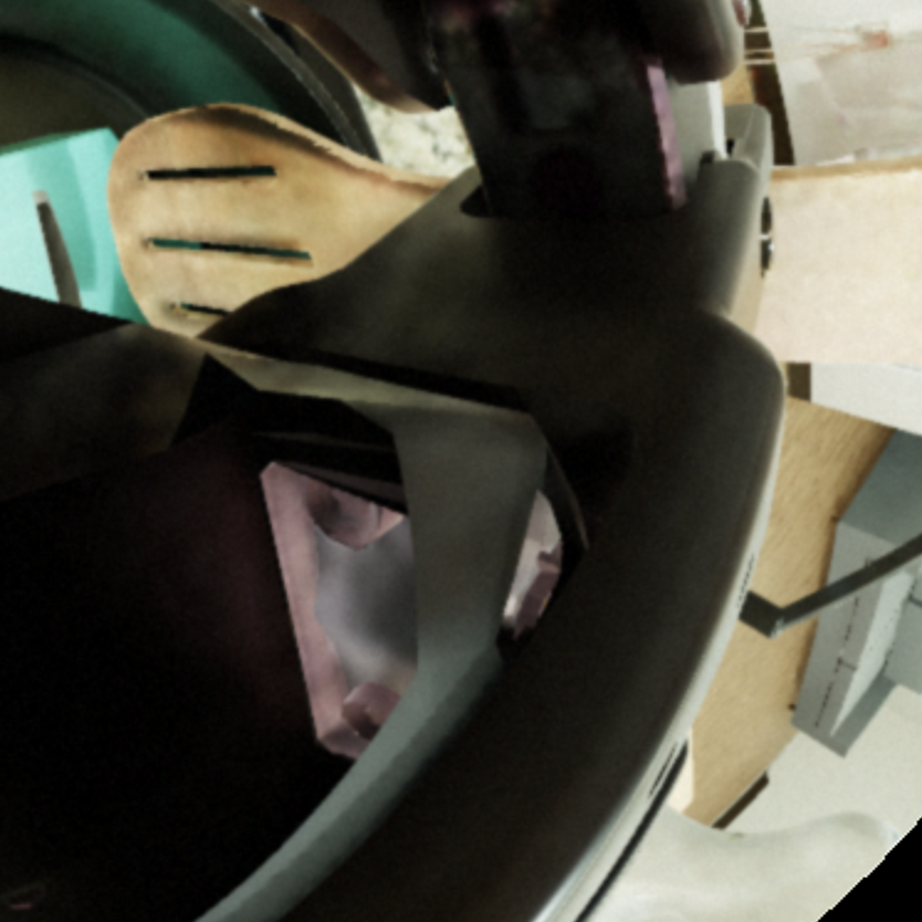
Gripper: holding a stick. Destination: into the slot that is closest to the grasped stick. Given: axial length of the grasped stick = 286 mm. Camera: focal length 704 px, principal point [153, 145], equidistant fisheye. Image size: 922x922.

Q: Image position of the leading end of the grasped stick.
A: [117, 238]

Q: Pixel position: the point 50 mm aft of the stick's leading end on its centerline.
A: [265, 249]

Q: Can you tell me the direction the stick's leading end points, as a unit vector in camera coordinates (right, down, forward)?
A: [-0.60, 0.06, 0.80]

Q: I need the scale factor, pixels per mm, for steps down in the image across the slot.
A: 3.9

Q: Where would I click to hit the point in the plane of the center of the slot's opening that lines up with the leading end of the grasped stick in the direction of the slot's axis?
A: [91, 235]

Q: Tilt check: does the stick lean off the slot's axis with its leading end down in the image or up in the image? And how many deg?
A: down, 1.2°

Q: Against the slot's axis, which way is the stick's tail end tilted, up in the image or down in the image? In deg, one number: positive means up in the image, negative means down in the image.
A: 1.2

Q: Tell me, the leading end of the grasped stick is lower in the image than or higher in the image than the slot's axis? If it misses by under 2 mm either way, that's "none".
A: higher

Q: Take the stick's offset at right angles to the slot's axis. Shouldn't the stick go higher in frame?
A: No

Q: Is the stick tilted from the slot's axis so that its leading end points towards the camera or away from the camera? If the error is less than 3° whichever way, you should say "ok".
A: ok

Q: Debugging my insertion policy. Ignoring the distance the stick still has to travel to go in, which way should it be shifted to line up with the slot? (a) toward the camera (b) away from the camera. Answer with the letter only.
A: a

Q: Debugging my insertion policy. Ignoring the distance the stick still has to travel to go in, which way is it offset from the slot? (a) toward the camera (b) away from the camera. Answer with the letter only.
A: b

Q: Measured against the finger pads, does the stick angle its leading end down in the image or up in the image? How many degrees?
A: up, 0.3°

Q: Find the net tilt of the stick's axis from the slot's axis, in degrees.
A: 1.3°
